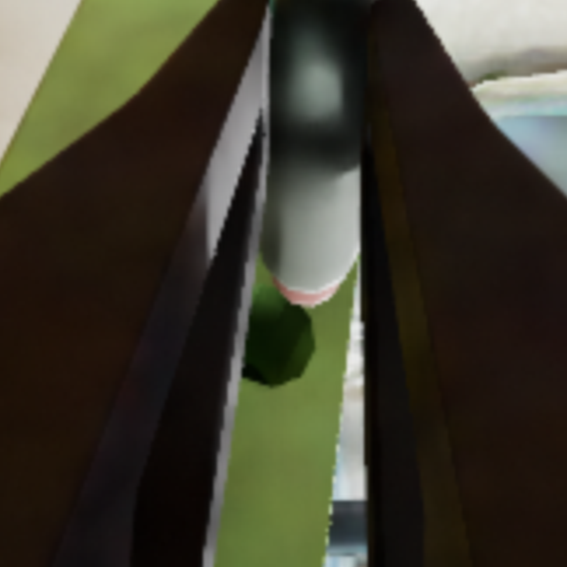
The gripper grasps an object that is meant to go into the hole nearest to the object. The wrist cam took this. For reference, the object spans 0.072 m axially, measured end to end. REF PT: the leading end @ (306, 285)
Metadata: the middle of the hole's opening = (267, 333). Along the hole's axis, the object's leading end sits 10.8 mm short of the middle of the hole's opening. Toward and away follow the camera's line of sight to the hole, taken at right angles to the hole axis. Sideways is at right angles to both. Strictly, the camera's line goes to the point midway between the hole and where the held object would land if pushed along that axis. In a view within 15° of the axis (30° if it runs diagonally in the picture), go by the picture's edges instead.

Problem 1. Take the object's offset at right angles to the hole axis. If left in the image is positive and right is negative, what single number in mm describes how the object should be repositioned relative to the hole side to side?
+1.5 mm
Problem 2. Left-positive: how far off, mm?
-1.5 mm
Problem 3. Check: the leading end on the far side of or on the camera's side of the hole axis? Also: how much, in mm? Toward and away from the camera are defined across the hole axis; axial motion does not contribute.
0.8 mm to the far side
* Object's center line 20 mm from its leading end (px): (311, 168)
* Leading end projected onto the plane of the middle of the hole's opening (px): (280, 335)
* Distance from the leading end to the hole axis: 1.7 mm
